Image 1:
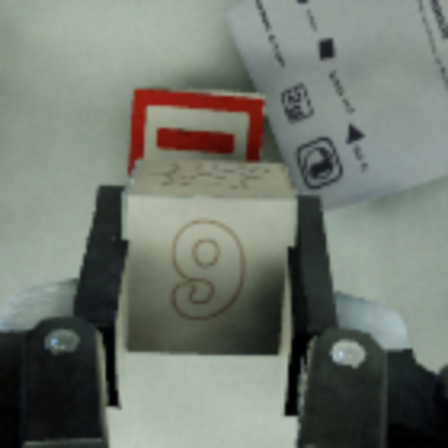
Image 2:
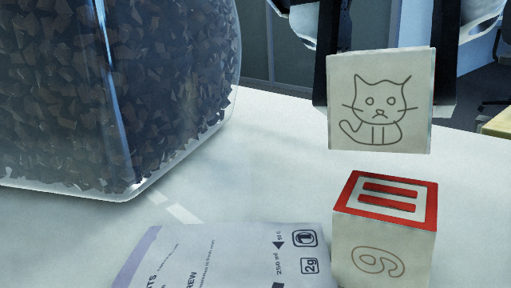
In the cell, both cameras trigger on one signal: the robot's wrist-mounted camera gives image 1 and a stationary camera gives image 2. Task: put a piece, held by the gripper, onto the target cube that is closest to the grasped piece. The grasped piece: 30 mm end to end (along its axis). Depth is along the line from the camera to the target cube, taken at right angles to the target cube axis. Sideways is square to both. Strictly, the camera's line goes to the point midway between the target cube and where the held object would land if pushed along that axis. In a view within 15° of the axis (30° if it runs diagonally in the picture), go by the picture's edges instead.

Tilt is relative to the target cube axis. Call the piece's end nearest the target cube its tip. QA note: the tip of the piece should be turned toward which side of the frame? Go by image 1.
Right
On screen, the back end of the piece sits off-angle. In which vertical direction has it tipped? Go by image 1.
Down
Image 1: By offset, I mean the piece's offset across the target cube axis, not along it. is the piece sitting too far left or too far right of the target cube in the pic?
too far right
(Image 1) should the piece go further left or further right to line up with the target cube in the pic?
further left
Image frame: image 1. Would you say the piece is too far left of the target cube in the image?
No
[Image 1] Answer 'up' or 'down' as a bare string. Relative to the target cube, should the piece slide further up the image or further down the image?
up
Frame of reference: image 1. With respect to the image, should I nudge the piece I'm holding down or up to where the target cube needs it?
up
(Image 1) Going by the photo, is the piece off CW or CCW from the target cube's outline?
It's off 2.2° CCW.
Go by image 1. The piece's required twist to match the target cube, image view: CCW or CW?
CW
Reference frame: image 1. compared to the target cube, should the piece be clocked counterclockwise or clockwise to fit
clockwise
